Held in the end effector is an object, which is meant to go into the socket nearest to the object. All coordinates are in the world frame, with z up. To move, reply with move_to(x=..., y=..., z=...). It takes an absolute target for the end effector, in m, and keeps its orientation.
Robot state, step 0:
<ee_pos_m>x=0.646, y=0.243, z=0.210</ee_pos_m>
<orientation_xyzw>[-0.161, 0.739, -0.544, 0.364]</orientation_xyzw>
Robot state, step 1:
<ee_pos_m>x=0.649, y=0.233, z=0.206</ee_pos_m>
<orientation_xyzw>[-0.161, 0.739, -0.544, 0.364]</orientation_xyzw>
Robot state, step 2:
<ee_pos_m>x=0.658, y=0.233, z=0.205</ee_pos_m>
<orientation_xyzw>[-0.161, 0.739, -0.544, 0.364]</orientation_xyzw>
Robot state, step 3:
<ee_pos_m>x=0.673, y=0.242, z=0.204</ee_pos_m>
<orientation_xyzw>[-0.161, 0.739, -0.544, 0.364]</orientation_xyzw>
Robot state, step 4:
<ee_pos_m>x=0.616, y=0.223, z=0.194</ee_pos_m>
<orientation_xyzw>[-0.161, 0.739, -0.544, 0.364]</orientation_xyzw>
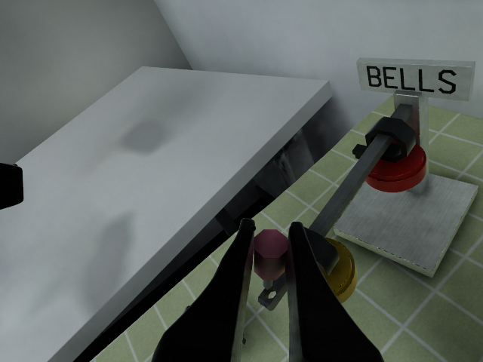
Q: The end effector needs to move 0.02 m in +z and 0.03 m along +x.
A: move_to(x=0.646, y=0.223, z=0.214)

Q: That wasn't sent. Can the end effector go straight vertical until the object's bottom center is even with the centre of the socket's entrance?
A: move_to(x=0.616, y=0.223, z=0.189)
